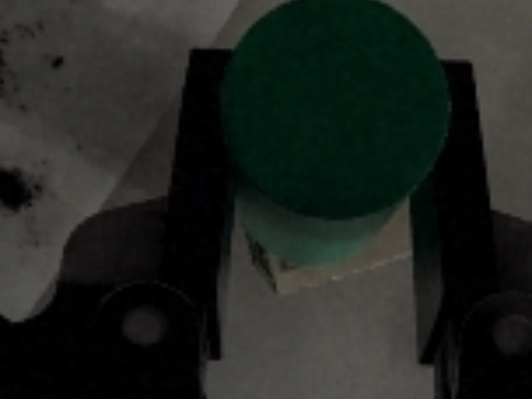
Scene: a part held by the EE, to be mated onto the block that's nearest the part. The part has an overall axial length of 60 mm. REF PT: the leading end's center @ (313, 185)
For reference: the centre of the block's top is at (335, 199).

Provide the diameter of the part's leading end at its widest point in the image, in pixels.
159
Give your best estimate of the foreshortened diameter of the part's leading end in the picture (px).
157
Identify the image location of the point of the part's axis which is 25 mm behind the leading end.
(321, 160)
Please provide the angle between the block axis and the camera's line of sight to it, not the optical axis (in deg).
15
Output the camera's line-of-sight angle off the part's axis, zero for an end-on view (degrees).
9
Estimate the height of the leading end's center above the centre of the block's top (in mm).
5
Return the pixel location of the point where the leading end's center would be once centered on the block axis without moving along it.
(342, 203)
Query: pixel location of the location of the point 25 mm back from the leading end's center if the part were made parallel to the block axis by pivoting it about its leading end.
(346, 203)
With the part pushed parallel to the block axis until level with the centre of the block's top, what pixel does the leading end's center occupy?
(307, 182)
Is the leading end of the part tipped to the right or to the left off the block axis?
right
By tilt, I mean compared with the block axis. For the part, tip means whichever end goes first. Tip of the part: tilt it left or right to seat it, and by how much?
Left by 9°
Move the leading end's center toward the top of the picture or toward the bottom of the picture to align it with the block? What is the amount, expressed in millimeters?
3 mm down
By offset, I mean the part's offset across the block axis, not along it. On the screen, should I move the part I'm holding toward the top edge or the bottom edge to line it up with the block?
bottom
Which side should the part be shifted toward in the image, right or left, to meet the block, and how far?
Right, 5 mm
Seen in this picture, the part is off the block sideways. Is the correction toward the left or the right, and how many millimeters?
Toward the right, 5 mm
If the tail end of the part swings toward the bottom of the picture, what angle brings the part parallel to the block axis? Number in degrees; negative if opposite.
16
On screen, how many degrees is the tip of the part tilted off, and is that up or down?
16°, down
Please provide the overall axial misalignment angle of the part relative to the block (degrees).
18
